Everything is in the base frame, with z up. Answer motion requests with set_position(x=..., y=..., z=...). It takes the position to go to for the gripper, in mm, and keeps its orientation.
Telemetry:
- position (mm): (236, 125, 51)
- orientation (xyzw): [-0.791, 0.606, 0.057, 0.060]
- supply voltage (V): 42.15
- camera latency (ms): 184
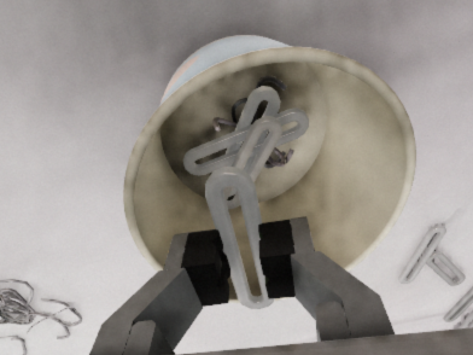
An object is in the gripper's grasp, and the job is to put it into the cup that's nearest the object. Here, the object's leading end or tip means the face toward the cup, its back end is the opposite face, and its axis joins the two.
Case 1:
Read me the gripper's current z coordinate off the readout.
51
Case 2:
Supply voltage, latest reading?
42.15 V
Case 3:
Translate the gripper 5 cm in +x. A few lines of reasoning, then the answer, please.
Now at (236, 125, 51)
Move by (50, 0, 0)
x: 236 + 50 = 286
y: 125 + 0 = 125
z: 51 + 0 = 51
Answer: set_position(x=286, y=125, z=51)
